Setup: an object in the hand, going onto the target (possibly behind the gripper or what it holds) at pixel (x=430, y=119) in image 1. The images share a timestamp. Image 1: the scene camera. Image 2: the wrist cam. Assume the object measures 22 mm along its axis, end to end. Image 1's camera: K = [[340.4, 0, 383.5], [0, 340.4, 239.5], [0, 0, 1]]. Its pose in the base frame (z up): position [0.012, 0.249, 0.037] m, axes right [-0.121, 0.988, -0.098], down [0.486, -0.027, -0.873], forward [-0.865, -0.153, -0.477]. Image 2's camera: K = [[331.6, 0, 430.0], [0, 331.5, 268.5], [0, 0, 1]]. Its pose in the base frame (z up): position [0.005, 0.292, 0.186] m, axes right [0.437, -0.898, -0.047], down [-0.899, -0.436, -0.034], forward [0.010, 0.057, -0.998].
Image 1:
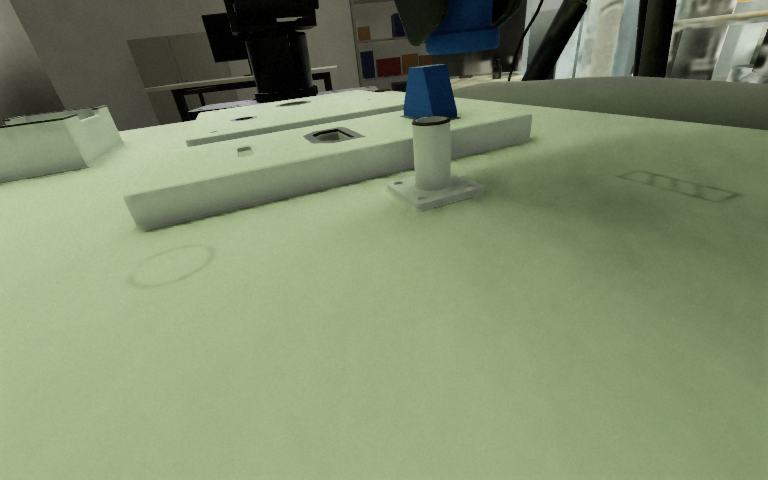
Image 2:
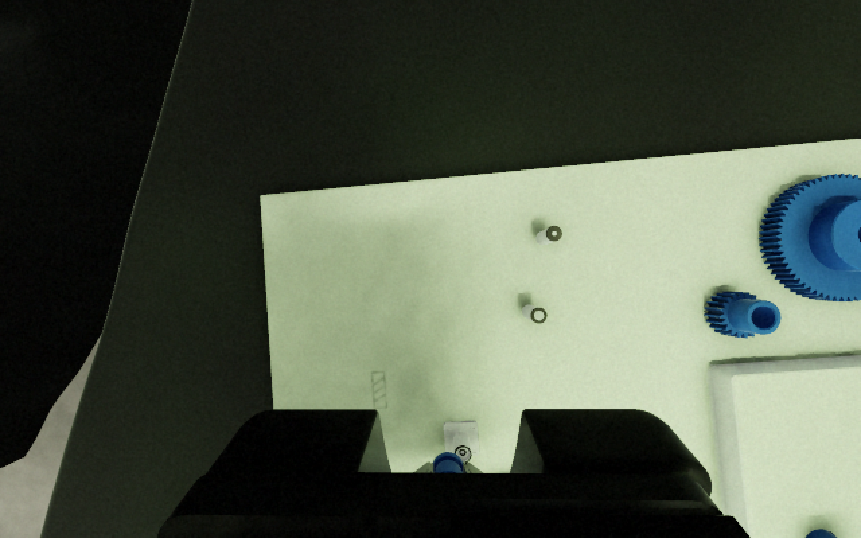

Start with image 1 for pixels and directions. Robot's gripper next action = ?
Move the object 6.5 mm left and 3.2 mm closer to the camera. Then guide it straight on.
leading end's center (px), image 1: [461, 51]
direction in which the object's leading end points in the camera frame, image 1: [0.10, 0.86, 0.50]
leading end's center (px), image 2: [448, 468]
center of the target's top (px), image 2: [463, 454]
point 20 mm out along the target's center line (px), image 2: [465, 479]
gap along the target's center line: 12.4 mm
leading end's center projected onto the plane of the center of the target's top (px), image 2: [447, 453]
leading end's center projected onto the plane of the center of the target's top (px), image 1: [460, 114]

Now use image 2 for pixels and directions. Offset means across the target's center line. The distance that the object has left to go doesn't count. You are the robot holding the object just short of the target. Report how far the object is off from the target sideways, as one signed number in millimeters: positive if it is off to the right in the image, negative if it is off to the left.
-7.2 mm

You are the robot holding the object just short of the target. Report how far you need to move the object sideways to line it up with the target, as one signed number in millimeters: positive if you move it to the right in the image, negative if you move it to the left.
+7.2 mm
